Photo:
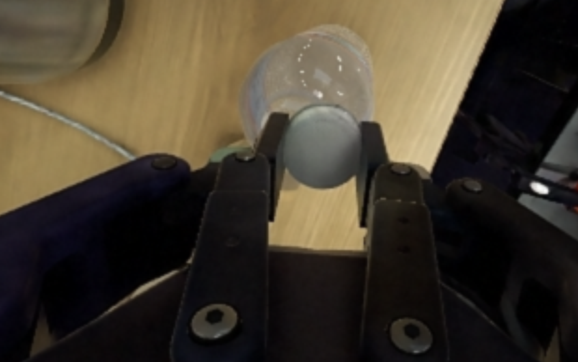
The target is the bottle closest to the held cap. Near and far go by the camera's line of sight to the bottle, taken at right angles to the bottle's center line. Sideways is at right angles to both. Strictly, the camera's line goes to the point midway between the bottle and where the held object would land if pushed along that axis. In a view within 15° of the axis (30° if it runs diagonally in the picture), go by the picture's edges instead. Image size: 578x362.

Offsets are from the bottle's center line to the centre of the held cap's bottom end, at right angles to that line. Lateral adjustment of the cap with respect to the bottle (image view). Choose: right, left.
Left
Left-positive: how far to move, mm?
12.2 mm
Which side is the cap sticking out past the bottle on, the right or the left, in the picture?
right
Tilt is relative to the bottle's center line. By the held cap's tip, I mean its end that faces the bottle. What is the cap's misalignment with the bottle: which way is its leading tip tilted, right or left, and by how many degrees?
Left, 5.2 degrees
